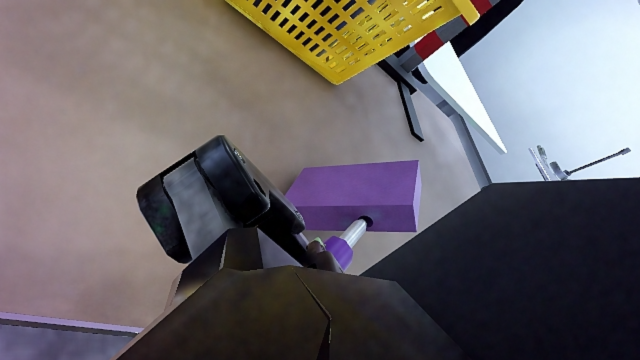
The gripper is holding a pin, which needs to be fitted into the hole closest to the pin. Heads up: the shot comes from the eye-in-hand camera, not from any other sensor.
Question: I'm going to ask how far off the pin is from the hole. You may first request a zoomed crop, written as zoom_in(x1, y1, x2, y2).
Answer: zoom_in(330, 180, 430, 280)
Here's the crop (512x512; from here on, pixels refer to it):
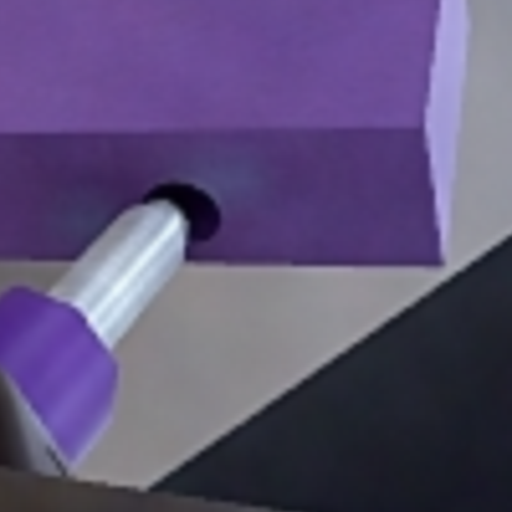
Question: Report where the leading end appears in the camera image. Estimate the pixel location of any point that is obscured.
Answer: (166, 220)
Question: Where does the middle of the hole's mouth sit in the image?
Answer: (181, 213)
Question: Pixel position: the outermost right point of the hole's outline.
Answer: (220, 225)
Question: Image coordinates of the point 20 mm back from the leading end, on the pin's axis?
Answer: (102, 293)
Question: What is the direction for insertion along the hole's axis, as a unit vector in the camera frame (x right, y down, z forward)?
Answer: [0.31, -0.54, 0.78]
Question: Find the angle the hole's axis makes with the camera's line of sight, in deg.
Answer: 42
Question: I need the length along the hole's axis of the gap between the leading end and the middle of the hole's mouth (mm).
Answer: 6.0
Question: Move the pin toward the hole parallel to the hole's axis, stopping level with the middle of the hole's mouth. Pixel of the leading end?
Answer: (175, 192)
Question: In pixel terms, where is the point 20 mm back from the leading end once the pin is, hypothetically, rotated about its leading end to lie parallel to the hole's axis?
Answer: (133, 324)
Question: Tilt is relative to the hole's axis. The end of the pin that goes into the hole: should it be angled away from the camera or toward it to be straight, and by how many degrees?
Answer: Toward the camera, 8°
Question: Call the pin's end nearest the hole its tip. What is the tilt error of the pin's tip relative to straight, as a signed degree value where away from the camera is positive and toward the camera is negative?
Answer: +8°
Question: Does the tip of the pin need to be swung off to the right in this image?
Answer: No.
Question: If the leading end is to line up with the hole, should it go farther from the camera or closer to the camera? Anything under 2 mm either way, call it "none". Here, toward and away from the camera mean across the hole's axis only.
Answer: farther
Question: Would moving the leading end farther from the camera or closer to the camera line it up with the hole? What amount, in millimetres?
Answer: 3.3 mm farther
